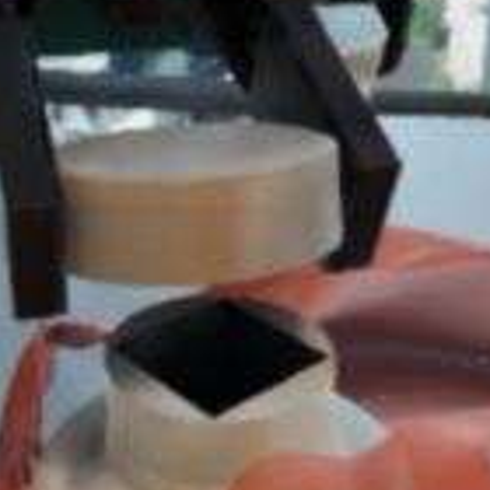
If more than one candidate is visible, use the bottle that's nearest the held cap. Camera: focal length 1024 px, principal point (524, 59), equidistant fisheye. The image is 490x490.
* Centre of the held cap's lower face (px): (194, 241)
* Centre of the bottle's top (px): (219, 352)
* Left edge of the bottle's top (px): (102, 350)
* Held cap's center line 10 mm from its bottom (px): (188, 166)
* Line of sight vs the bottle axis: 57.0°
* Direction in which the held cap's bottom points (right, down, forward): [0.02, 1.00, 0.10]
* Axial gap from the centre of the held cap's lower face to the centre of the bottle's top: 13.3 mm

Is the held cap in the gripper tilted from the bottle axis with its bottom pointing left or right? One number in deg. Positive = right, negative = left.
+4.6

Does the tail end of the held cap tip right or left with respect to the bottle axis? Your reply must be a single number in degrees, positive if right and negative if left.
-4.6

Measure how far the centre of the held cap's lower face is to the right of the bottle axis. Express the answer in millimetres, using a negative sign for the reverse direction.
-3.1

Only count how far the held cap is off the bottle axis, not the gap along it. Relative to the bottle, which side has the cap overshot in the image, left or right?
Left

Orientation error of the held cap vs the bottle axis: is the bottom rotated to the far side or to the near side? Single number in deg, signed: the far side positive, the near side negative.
-11.9

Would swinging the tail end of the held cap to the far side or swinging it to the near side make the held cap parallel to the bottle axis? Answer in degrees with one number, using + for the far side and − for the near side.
-11.9

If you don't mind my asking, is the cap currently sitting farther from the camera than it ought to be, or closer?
farther

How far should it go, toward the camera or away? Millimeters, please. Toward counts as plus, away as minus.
+6.3 mm
